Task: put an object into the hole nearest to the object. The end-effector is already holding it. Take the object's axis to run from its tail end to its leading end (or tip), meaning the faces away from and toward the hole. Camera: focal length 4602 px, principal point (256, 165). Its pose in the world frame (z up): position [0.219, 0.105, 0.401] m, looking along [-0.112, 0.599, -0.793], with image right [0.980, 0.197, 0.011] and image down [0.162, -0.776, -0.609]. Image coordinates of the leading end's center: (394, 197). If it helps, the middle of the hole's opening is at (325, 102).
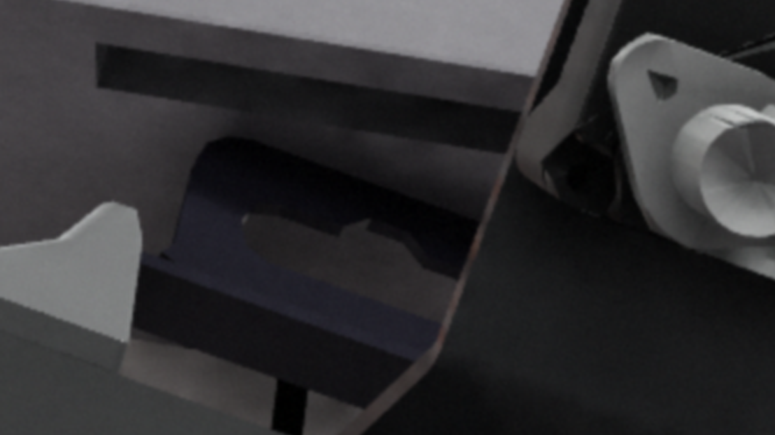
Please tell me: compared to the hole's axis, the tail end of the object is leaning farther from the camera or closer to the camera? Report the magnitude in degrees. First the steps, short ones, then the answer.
If it were straight, the object would be seen about 53° from end-on
It's seen about 46° from end-on
Its tail end leans 53 - 46 = 7° closer to the camera, so its leading end points farther from the camera
=> closer, 7°
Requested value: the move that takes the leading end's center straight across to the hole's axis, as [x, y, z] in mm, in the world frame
[-7.4, 0.0, 13.0]
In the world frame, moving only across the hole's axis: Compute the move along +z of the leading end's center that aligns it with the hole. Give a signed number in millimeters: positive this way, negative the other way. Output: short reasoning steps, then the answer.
Move right ≈ -8.8 mm, along [0.99, 0.00, -0.11]
Move farther from the camera ≈ -12.1 mm, along [-0.11, 0.00, -0.99]
z: -8.8 × -0.11 + -12.1 × -0.99 = 12.9 mm
=> 12.9
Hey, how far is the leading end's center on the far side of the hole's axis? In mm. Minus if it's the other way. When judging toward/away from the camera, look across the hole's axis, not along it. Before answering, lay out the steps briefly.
Leading end at (394, 197), hole at (325, 102)
Gap along the axis ≈ 0.4 mm
Pushed straight in, it lands at (394, 194)
Its miss has a component of 73.8 px farther from the camera
Scale that way ≈ 6.09 px/mm
Offset = 73.8 / 6.09 = 12.1 mm
=> 12.1
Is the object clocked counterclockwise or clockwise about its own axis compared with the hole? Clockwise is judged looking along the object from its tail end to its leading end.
clockwise
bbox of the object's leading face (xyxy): [215, 128, 571, 265]
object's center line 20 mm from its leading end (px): (362, 342)
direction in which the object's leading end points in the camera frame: [0.17, -0.70, 0.69]
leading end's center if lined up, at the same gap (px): (324, 105)
